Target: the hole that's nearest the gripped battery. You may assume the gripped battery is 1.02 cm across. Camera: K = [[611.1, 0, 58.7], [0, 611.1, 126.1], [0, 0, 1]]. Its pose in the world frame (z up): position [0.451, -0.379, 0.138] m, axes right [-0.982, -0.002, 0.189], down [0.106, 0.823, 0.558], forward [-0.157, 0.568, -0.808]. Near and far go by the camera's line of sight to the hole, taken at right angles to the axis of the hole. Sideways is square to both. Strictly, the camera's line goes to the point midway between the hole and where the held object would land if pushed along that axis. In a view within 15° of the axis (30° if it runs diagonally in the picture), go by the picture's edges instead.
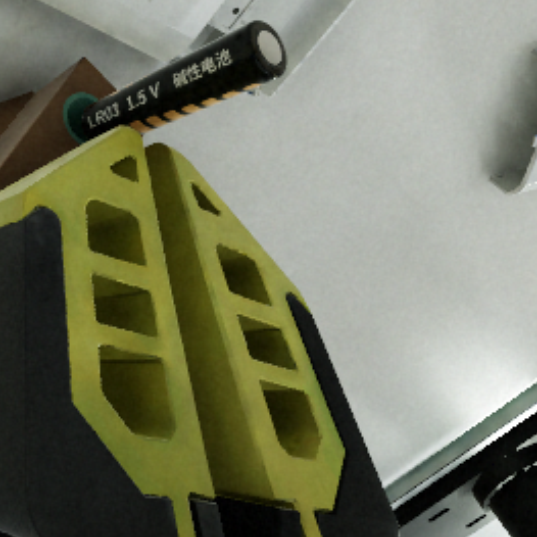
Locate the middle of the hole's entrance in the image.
[87, 120]
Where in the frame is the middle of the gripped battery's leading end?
[95, 128]
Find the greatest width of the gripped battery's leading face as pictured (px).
46 px
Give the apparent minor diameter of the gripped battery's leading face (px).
33 px
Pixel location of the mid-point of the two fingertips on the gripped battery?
[130, 129]
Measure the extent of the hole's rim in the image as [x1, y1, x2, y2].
[67, 97, 107, 143]
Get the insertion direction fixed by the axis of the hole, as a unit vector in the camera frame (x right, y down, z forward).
[-0.54, 0.34, 0.77]
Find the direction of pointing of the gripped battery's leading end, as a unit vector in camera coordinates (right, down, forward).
[-0.58, 0.29, 0.76]
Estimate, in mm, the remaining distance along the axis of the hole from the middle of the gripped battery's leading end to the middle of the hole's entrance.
3.6 mm
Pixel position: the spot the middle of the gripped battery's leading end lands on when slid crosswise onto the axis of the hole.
[97, 114]
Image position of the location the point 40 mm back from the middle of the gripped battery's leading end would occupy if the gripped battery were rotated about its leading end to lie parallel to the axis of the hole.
[236, 45]
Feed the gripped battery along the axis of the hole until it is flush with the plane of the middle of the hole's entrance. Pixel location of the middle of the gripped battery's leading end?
[86, 133]
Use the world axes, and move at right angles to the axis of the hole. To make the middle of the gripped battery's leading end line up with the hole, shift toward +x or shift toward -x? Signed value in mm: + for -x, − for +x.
1.1
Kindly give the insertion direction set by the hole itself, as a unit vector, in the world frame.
[0.44, 0.72, -0.53]
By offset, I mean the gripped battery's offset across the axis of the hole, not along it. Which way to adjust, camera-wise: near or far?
Far.
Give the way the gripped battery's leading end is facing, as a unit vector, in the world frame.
[0.48, 0.67, -0.56]
